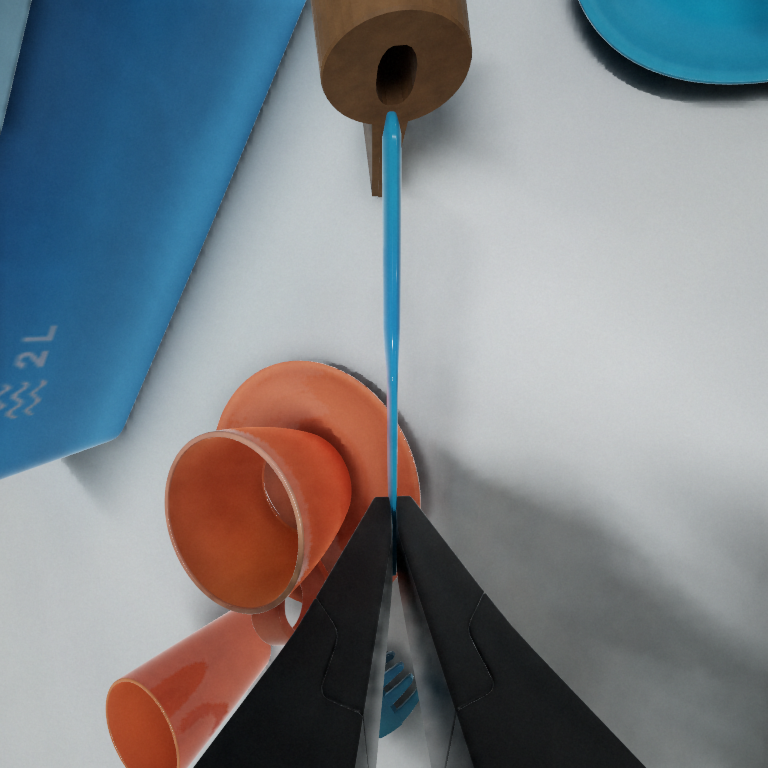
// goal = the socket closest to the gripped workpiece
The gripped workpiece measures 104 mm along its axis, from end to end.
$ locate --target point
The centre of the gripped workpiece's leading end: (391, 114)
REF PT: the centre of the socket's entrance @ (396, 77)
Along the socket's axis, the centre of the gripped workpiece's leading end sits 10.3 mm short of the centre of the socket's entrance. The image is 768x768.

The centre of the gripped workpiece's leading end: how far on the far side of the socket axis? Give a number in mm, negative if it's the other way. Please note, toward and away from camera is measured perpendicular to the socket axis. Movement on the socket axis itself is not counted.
-4.5
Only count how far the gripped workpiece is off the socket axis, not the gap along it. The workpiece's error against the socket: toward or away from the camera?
Toward
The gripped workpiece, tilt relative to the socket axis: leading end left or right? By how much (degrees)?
Right, 8°
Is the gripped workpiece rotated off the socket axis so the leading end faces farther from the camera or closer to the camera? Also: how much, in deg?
Closer, 9°
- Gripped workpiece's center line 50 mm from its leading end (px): (391, 355)
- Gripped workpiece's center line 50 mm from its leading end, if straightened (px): (421, 356)
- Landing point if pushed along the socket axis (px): (385, 64)
